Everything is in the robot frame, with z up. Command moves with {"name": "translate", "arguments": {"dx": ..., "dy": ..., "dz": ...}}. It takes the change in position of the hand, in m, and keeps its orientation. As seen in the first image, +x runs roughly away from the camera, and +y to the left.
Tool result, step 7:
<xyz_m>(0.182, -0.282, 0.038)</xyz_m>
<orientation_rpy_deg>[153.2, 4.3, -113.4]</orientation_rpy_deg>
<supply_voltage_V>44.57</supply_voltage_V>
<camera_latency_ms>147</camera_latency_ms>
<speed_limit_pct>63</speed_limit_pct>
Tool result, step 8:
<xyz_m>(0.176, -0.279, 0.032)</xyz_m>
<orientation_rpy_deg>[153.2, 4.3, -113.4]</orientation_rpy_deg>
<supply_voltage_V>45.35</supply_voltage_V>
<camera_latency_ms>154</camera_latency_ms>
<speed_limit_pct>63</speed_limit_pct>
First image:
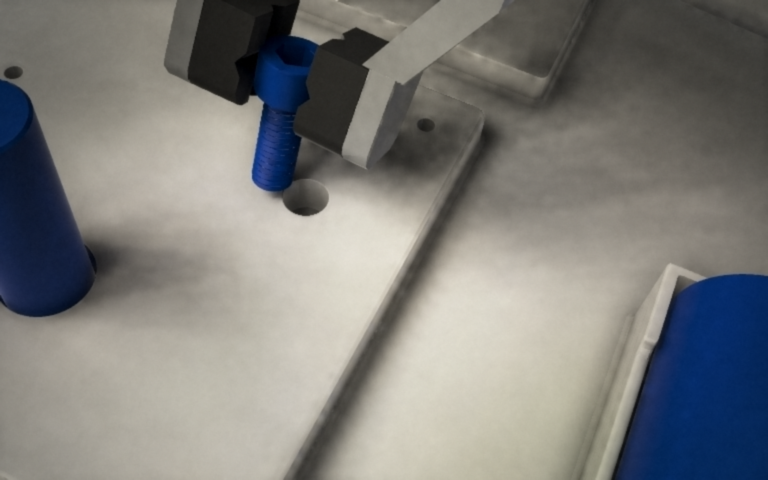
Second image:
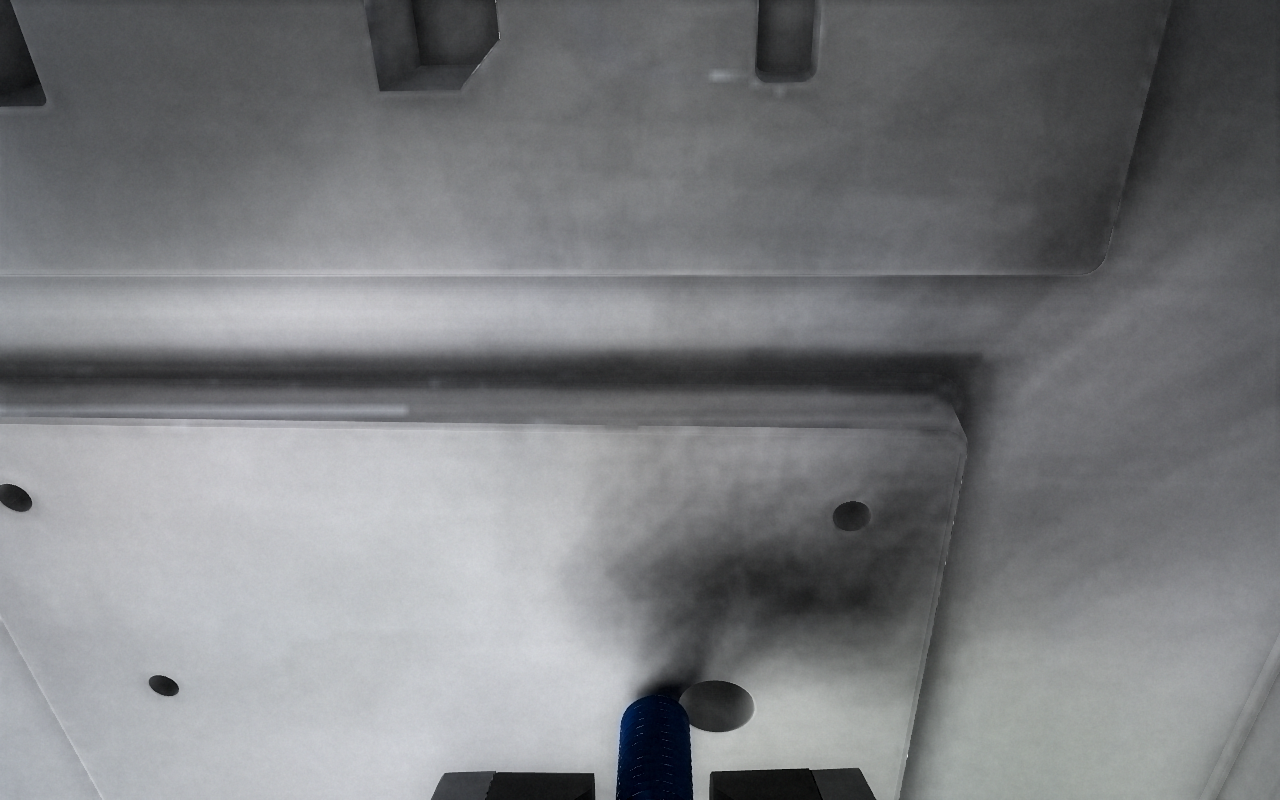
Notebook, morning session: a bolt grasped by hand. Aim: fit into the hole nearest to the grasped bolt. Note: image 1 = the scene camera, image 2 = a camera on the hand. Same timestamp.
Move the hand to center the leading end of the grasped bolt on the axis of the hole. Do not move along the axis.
{"name": "translate", "arguments": {"dx": -0.002, "dy": -0.007, "dz": 0.000}}

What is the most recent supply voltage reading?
45.35 V

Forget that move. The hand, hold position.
{"name": "translate", "arguments": {"dx": 0.000, "dy": 0.000, "dz": 0.000}}
